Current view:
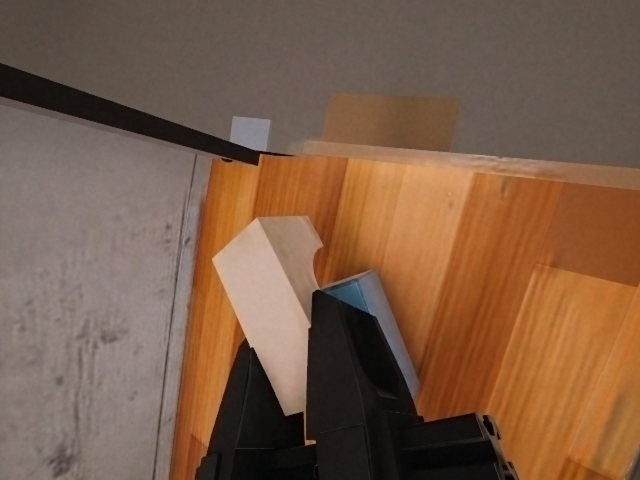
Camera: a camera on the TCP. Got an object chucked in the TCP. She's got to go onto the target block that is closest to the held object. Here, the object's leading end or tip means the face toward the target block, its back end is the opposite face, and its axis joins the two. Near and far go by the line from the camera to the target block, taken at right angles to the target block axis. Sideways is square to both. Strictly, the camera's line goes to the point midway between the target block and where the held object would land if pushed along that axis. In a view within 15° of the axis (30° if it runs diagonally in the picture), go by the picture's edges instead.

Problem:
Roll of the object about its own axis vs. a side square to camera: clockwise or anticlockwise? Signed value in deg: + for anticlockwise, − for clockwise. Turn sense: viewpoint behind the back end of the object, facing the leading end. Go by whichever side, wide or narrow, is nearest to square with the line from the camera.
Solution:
4
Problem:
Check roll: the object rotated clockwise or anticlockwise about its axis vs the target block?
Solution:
Anticlockwise
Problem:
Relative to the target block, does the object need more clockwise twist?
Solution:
Yes.
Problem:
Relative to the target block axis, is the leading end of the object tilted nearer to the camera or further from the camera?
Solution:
Nearer
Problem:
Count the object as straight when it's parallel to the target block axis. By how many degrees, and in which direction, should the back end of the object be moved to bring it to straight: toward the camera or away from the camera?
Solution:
5°, toward the camera
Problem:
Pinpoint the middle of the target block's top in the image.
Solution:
(352, 352)
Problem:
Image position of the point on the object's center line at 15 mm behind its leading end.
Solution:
(295, 305)
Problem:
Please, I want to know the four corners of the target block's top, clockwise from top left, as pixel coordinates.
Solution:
(302, 296), (356, 277), (411, 420), (347, 424)
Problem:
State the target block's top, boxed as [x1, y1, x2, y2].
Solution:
[302, 277, 411, 424]
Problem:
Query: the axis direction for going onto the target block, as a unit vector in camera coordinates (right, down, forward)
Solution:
[0.46, -0.06, 0.88]
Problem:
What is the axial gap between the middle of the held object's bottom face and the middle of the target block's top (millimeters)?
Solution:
11
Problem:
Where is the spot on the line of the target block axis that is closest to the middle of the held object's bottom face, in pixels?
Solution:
(342, 364)
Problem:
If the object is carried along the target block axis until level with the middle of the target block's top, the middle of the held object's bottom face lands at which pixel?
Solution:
(328, 289)
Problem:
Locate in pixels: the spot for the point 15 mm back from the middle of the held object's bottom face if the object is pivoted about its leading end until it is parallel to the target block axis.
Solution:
(298, 304)
